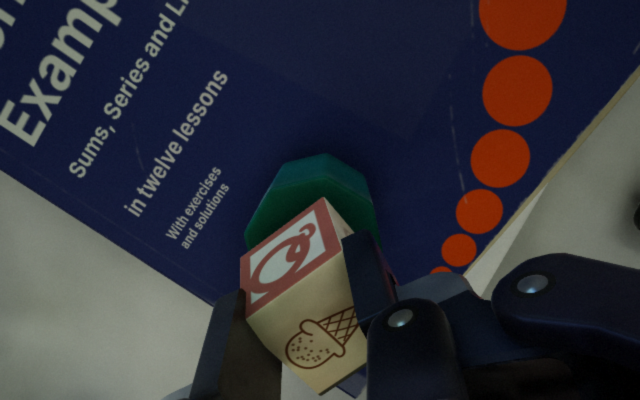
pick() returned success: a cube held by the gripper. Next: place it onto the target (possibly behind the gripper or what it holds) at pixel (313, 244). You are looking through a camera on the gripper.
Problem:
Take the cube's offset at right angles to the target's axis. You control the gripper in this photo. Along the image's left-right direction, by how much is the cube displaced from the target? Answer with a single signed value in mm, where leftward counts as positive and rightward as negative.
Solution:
-0.9 mm

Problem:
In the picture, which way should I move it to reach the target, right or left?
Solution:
left

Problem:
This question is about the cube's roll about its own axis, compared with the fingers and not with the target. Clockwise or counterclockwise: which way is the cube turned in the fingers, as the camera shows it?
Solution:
counterclockwise

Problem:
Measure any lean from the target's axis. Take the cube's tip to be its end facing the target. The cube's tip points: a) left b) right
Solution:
a

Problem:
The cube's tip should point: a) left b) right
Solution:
b

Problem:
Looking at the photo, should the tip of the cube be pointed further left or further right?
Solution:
It should be pointed further right.

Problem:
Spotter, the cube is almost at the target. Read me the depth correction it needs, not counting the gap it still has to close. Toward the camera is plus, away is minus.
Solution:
+4.1 mm

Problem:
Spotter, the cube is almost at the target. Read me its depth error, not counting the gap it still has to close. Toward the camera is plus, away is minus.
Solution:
-4.1 mm

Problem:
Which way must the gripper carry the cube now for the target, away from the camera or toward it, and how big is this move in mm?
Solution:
Toward the camera, 4.1 mm.

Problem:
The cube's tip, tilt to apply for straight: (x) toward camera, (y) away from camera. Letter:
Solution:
y

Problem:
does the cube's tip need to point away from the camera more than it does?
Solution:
yes

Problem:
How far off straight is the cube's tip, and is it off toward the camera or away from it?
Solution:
10°, toward the camera
